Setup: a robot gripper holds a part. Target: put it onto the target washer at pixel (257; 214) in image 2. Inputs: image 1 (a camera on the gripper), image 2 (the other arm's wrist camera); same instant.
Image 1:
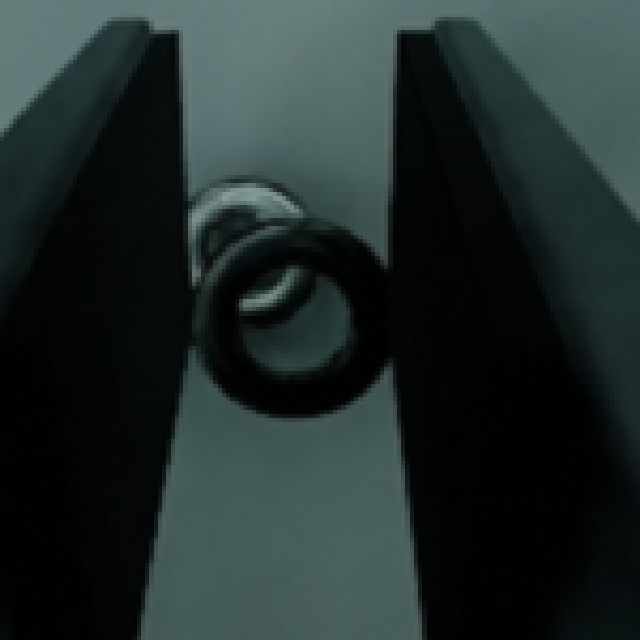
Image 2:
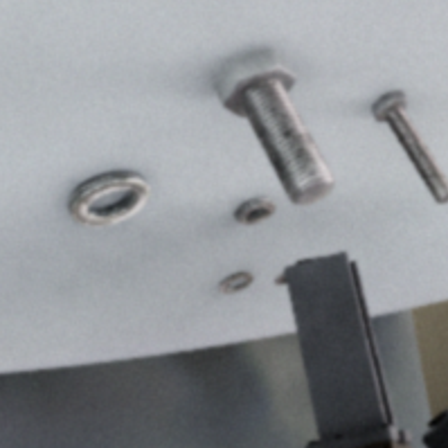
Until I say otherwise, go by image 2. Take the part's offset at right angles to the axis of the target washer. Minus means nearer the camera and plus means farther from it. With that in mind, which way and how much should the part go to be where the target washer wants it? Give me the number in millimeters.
-13 mm

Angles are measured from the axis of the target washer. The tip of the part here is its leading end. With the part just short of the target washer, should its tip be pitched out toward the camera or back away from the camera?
Back away from the camera

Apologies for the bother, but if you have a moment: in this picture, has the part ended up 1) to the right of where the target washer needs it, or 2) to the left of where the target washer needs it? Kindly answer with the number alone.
1

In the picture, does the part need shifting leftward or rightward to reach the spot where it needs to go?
It needs shifting leftward.
